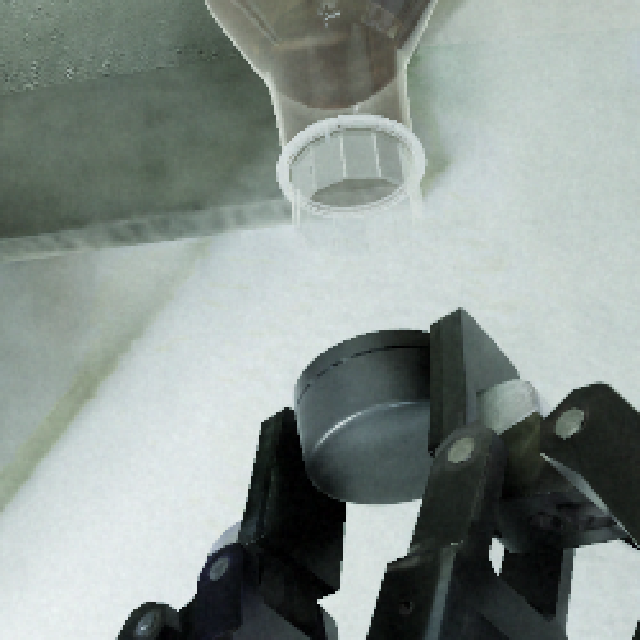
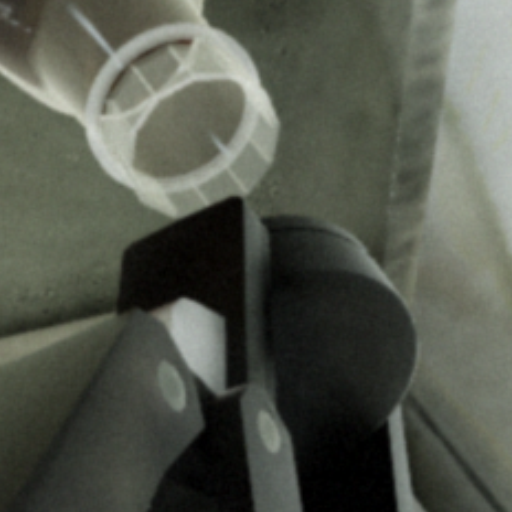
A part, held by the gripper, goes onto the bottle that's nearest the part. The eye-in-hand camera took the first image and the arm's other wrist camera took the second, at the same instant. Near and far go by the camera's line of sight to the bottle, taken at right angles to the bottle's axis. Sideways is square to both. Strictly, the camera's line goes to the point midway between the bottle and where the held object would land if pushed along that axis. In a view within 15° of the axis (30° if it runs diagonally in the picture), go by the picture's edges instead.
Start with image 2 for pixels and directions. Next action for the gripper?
Swing the part's rear end 3.6° to the right and 6.1° away from the viewer, pivoting on its leading end. Shift the part 9.5 mm to the right and 5.7 mm away from the viewer. Then slide it straight on.
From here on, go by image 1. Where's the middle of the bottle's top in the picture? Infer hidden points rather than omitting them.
[358, 218]
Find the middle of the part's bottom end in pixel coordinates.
[383, 387]
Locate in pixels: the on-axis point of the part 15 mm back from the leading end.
[396, 447]
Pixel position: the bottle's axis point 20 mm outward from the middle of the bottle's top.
[367, 282]
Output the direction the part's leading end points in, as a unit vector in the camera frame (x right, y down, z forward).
[-0.17, -0.71, 0.69]
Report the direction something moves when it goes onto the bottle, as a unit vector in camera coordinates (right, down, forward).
[-0.11, -0.79, 0.61]
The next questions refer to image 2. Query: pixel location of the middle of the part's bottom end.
[264, 316]
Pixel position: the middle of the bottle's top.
[204, 148]
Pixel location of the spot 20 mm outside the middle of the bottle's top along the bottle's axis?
[243, 197]
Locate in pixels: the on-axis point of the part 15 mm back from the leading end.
[295, 372]
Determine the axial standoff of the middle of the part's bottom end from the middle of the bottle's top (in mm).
54.5 mm
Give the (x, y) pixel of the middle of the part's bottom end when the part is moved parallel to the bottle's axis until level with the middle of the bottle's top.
[152, 157]
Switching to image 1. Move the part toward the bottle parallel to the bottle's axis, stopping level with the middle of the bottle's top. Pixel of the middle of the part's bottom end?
[355, 189]
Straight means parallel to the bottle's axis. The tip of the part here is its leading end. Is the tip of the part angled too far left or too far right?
Too far left
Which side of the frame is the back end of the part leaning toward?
Right
